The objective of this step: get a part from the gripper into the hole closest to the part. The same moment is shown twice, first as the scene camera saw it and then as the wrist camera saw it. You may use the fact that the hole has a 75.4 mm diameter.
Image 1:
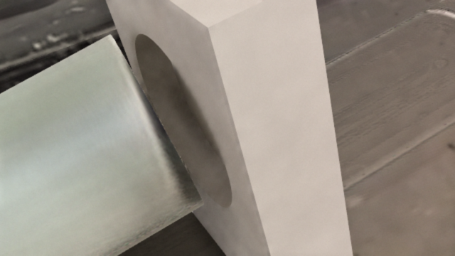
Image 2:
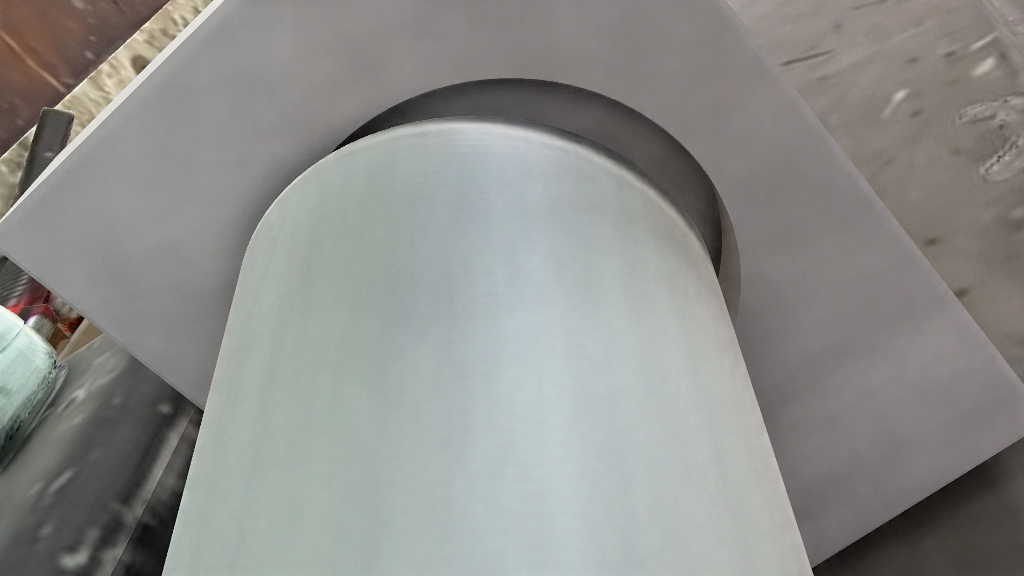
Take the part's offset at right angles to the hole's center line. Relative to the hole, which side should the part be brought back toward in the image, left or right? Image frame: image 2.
Right

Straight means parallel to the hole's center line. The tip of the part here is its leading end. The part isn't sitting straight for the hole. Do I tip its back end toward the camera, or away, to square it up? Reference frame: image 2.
Toward

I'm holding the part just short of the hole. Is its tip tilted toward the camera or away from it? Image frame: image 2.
Toward the camera.
